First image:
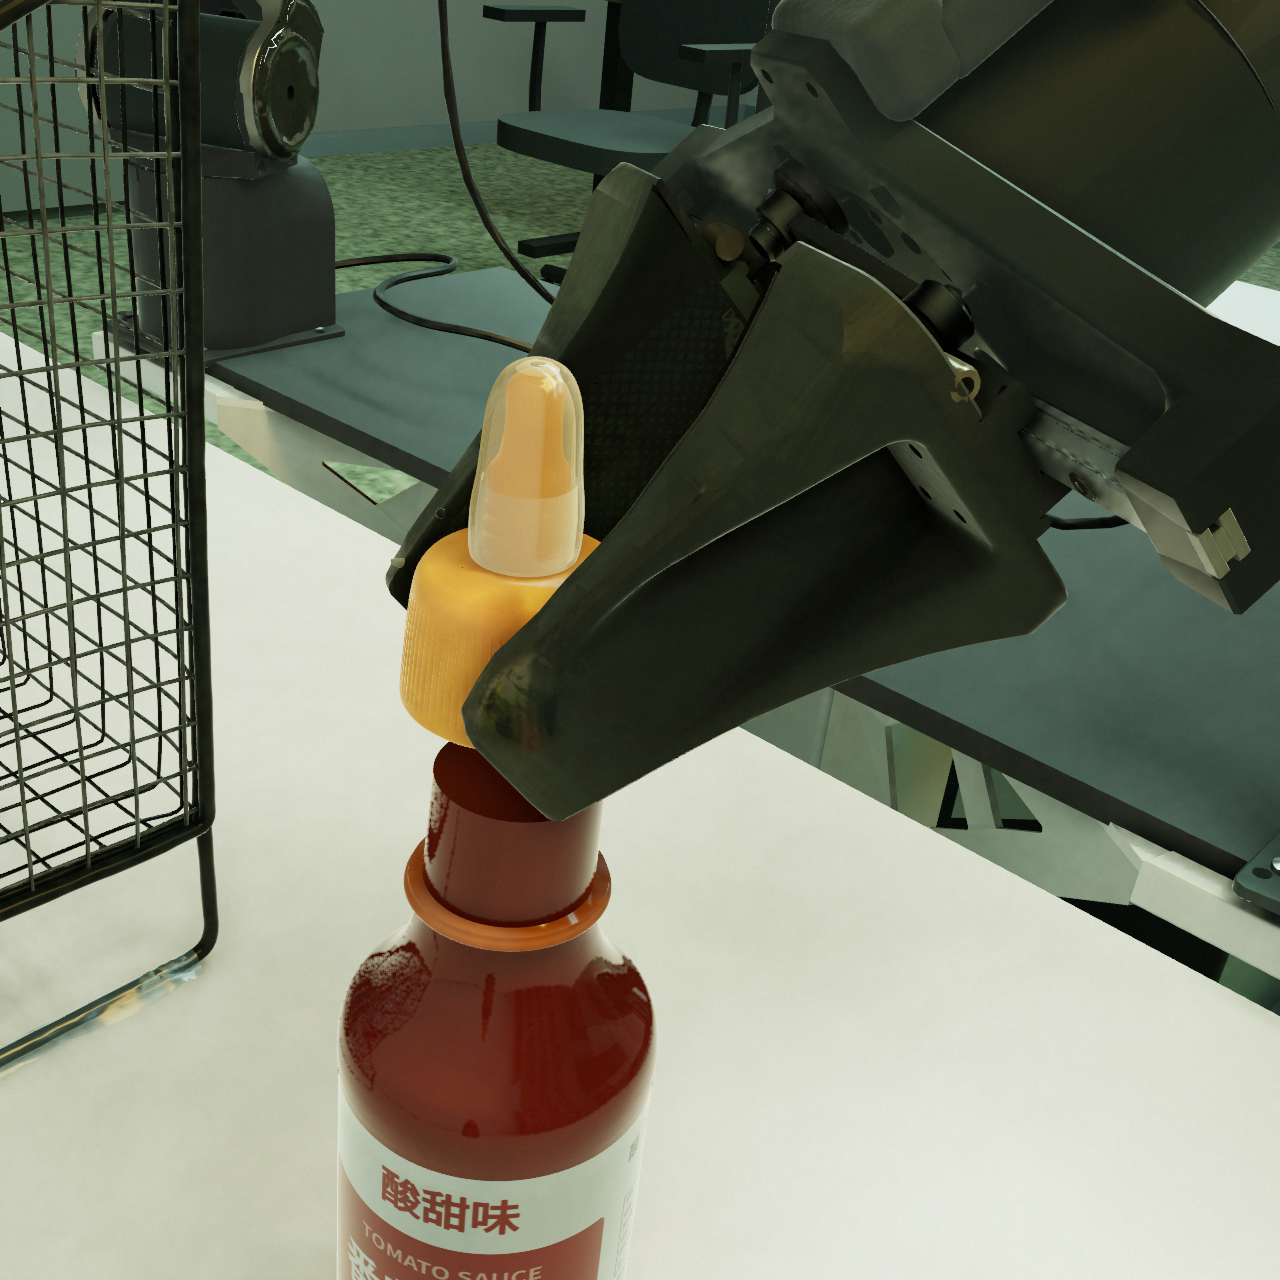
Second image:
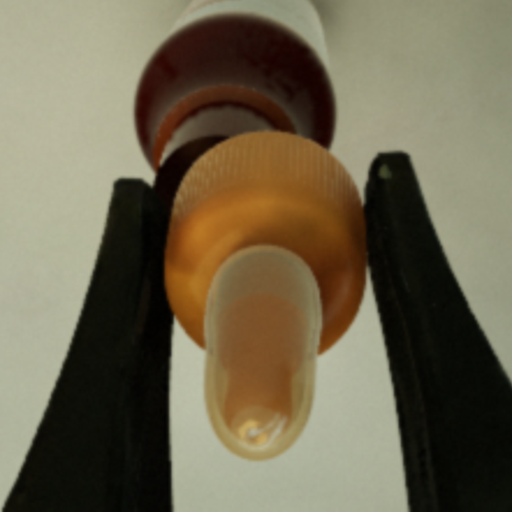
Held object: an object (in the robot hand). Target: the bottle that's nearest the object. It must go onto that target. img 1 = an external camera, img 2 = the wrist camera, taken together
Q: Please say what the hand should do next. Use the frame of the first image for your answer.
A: Move the object 9 mm to the near side. Then push it straight on.
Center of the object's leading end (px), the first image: (513, 695)
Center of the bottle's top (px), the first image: (520, 770)
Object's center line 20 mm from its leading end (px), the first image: (522, 570)
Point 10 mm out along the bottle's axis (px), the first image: (524, 710)
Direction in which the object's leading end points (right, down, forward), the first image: [-0.11, 0.88, 0.47]
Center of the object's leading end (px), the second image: (268, 219)
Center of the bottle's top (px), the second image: (219, 199)
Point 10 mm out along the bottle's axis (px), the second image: (214, 224)
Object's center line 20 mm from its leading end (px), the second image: (265, 282)
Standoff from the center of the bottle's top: 7 mm
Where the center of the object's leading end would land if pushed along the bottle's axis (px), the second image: (269, 202)
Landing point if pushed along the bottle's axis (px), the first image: (510, 735)
